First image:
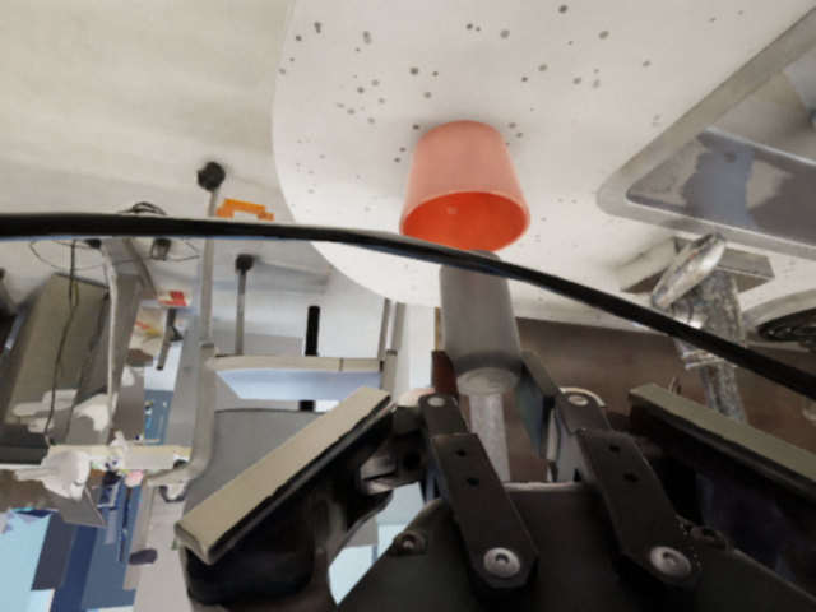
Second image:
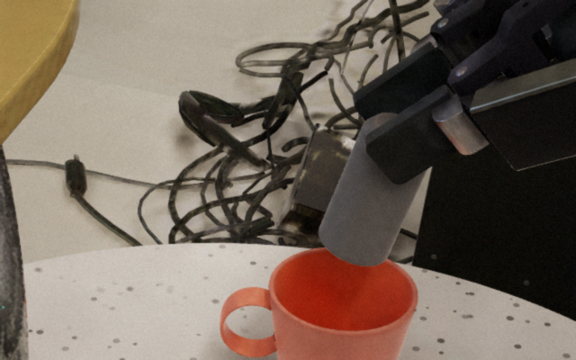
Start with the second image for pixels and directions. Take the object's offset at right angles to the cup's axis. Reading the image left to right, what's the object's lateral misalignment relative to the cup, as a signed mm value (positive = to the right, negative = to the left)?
+1.4 mm
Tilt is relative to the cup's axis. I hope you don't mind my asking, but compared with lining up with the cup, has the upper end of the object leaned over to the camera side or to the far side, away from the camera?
Far side
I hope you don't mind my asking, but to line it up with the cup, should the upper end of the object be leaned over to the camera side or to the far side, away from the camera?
Camera side
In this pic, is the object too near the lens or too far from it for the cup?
Too near
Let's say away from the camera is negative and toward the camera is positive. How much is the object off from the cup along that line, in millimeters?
+1.8 mm
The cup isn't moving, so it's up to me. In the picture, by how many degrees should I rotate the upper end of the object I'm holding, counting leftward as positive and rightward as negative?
15°
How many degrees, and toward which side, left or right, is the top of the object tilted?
15 degrees, right
